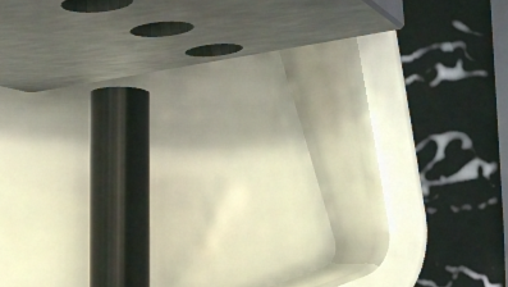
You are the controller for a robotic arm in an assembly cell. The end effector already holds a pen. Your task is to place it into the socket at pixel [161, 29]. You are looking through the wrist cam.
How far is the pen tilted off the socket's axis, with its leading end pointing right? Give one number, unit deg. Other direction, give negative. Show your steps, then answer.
Leading end at [119, 93]
20 mm back along its center line: [119, 227]
If it were straight, that would be at [129, 227]
The difference has a component of 9.9 px left
At about 6.76 px/mm, that's 9.9 / 6.76 = 1.5 mm
Its tail end leans asin(1.5 / 20) = 4° that way, so its leading end points right
=> 4

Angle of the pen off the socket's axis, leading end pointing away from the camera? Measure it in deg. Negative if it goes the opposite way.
2

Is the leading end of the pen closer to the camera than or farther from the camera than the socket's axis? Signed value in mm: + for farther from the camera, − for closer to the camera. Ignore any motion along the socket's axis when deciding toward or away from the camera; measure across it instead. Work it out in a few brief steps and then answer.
Leading end at [119, 93], socket at [161, 29]
Gap along the axis ≈ 9.5 mm
Pushed straight in, it lands at [114, 30]
Its miss has a component of 2.8 px closer to the camera
Scale that way ≈ 1.56 px/mm
Offset = 2.8 / 1.56 = 1.8 mm
=> -1.8

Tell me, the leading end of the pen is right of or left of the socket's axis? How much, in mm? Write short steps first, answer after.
Leading end at [119, 93], socket at [161, 29]
Gap along the axis ≈ 9.5 mm
Pushed straight in, it lands at [114, 30]
Its miss has a component of 46.9 px left
Scale that way ≈ 6.67 px/mm
Offset = 46.9 / 6.67 = 7.0 mm
=> 7.0 mm left
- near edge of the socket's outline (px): [162, 21]
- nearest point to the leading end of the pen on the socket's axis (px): [166, 91]
